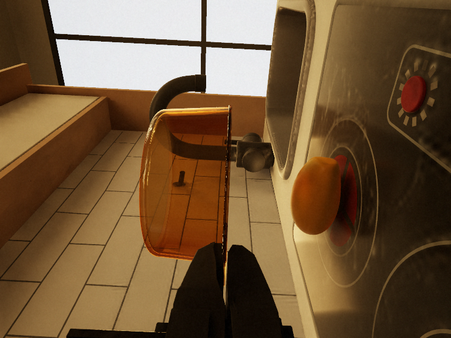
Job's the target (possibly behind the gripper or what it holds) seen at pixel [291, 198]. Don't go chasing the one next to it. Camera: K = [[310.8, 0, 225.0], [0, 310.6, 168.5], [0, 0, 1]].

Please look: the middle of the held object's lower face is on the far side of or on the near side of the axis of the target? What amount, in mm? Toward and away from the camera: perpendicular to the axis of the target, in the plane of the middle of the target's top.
Hard to tell from this view: somewhere between 12.0 mm to the near side and 0.0 mm. A closer look or another angle would help.
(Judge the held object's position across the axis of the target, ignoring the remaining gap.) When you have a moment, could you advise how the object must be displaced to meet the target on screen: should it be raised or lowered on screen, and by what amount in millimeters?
Lowered, 5.7 mm
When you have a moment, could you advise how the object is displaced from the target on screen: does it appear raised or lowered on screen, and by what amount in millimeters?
Raised, 5.7 mm
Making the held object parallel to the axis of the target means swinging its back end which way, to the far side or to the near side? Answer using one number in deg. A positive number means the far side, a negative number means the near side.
-0.1
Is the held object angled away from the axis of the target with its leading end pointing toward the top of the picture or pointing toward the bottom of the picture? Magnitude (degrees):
0.5 degrees up
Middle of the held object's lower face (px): (228, 184)
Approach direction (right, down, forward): [1.00, 0.05, 0.00]
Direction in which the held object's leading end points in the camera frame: [1.00, 0.04, 0.00]
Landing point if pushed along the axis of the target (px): (294, 188)
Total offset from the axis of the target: 7.7 mm
